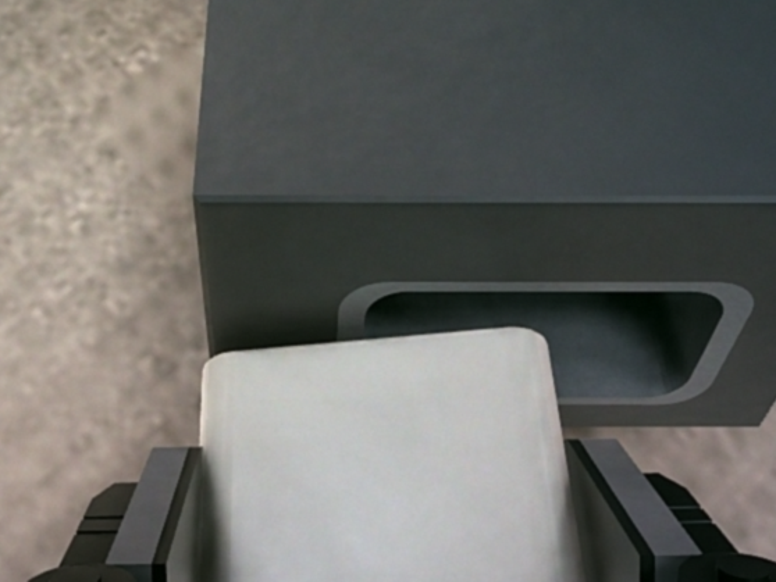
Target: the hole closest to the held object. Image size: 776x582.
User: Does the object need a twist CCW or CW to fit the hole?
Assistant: It needs a 10° twist CW.
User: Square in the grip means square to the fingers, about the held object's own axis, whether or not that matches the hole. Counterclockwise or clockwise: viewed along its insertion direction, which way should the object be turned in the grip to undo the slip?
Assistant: It should be turned clockwise in the grip.
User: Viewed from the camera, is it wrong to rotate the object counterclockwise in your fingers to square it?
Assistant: Yes
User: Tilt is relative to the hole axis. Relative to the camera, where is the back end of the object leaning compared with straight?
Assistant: Away from the camera
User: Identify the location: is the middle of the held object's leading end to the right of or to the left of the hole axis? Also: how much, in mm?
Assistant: Left, 23.6 mm
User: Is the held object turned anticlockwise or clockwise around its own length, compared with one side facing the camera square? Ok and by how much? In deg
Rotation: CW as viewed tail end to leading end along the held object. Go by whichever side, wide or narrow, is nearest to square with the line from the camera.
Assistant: Anticlockwise, 5°
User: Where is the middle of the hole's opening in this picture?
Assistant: x=533, y=348
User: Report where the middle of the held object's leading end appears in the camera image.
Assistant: x=377, y=378
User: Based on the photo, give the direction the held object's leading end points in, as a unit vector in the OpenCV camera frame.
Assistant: [-0.01, -0.81, 0.58]
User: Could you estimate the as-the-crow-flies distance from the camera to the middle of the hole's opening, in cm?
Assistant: 16.9 cm
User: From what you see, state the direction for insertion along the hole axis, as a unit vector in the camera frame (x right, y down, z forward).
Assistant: [0.00, -0.75, 0.66]
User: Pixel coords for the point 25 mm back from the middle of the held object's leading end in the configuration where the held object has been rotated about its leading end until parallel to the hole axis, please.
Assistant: x=386, y=539
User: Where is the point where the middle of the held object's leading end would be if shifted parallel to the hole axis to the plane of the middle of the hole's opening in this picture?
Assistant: x=376, y=365
